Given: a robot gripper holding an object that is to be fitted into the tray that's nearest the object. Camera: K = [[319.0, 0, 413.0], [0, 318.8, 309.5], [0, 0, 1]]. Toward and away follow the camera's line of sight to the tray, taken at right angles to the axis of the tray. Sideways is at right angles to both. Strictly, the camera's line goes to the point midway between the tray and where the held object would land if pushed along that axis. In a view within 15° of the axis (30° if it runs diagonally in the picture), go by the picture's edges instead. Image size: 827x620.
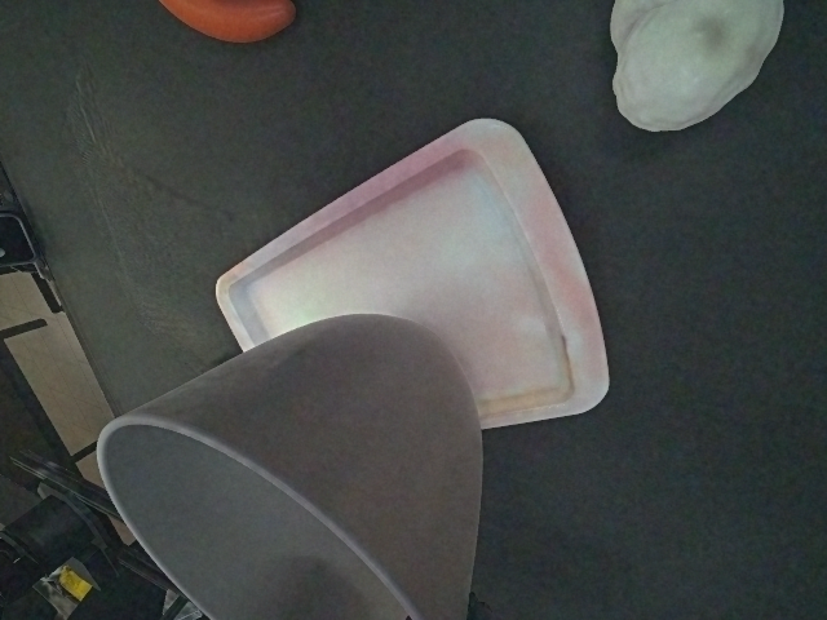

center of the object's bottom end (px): (400, 375)
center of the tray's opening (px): (374, 336)
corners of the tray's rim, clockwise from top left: (219, 290), (487, 132), (590, 400), (316, 442)
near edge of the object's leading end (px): (437, 334)
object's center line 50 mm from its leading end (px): (355, 437)
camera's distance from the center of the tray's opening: 18.9 cm
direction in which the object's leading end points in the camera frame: [0.37, -0.38, 0.85]
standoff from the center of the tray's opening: 4.1 mm
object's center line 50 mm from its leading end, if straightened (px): (358, 437)
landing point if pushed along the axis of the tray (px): (402, 371)
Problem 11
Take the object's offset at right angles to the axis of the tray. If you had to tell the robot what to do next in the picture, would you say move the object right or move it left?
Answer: I'd say move it left.
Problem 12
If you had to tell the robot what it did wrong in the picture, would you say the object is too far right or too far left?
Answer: I'd say it's too far right.
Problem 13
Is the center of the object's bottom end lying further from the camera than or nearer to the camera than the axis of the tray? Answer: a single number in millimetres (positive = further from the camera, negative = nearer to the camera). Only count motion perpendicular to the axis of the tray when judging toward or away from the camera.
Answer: +6.9
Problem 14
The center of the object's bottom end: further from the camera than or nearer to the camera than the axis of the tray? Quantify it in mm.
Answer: further, 6.9 mm
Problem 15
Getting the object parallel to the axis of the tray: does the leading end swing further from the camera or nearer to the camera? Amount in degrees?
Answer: further, 1°
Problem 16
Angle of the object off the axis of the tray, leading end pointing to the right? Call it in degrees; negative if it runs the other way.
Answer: +1
